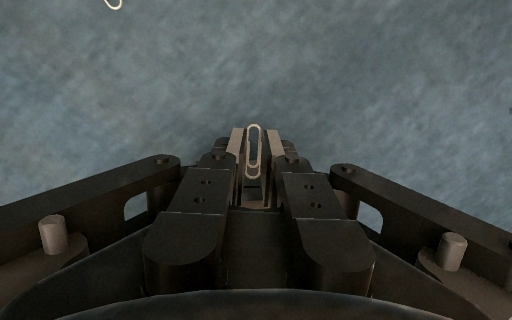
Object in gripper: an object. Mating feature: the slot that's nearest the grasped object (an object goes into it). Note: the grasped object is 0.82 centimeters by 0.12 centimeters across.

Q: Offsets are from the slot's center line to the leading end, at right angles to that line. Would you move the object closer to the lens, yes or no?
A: Yes

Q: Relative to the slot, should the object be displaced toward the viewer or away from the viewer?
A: Toward the viewer

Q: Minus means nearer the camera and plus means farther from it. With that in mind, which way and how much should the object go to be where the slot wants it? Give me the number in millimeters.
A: -4 mm
